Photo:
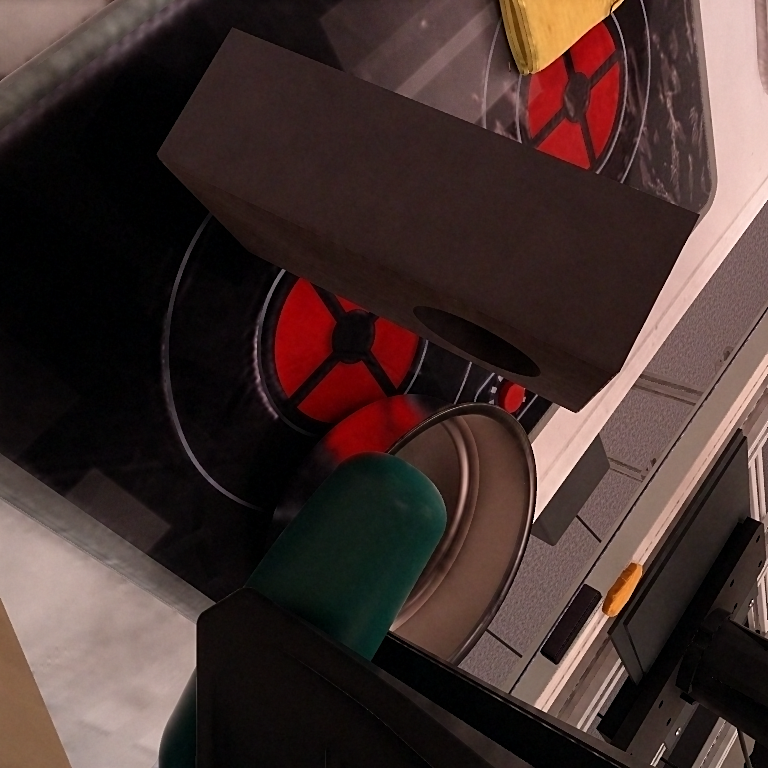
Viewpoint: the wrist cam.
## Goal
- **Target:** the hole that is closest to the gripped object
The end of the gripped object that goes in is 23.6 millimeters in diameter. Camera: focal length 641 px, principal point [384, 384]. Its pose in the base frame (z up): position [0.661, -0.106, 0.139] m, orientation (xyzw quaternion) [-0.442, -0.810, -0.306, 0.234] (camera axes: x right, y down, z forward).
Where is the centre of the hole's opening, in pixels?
[475, 342]
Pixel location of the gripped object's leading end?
[410, 464]
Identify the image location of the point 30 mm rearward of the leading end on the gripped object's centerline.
[322, 608]
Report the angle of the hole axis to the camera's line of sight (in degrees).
78 degrees
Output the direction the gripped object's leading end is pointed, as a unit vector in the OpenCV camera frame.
[0.52, -0.85, 0.08]
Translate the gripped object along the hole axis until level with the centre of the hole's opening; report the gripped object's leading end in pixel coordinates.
[474, 344]
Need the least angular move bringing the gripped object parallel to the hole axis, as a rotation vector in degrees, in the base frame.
[0, -2, 2]
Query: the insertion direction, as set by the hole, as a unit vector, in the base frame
[-1.00, -0.04, 0.00]
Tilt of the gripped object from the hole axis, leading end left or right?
right
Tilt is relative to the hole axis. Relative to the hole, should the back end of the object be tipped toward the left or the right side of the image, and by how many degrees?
Toward the right side, 3 degrees
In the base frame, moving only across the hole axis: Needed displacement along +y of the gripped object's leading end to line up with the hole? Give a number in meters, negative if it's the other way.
-0.001
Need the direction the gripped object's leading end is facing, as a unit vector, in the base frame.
[-1.00, 0.00, 0.04]
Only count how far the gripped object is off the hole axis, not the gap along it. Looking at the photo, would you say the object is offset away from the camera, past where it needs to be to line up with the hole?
Yes
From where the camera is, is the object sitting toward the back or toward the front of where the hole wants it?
back
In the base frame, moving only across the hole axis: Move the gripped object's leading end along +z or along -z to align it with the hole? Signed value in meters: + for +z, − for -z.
0.001
